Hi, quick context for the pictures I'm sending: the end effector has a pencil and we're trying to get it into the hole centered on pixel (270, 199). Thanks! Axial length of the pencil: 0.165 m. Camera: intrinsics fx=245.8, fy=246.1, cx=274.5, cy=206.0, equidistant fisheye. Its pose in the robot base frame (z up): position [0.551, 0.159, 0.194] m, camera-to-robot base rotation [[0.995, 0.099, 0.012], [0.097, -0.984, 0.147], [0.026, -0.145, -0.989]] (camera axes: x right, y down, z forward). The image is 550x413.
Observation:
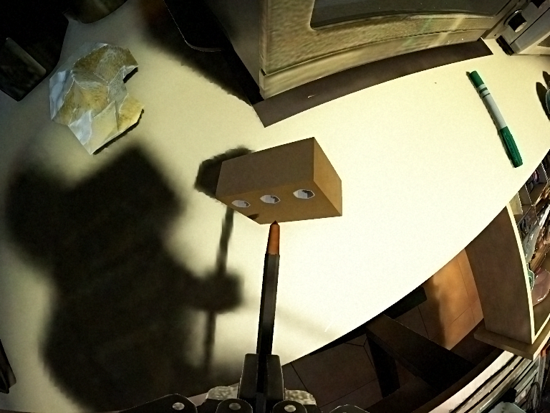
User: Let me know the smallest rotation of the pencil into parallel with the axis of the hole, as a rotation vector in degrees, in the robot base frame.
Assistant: [-5, 0, 0]
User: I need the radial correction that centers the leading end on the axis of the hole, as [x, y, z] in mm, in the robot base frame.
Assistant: [-3.9, 1.3, 5.6]
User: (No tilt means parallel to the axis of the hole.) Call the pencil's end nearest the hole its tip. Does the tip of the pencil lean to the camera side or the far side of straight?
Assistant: It leans to the camera side, by 5°.
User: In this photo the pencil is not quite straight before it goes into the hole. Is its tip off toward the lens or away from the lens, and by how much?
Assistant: Toward the lens, 5°
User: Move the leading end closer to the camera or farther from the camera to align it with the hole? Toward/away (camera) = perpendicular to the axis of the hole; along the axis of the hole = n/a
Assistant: closer
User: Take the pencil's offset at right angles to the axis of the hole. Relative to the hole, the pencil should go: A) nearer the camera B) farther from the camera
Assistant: A
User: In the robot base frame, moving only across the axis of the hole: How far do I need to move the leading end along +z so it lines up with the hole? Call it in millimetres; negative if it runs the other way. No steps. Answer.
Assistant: 5.6
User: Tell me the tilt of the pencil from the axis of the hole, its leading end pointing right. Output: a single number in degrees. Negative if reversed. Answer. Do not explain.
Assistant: 0
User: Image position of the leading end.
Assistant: [275, 220]
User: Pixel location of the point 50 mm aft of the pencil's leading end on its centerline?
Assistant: [267, 316]
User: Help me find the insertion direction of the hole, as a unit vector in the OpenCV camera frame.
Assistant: [0.09, -0.92, 0.38]
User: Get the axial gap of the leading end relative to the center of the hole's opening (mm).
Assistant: 9.1 mm
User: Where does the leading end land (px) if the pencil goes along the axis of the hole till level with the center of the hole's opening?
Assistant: [276, 204]
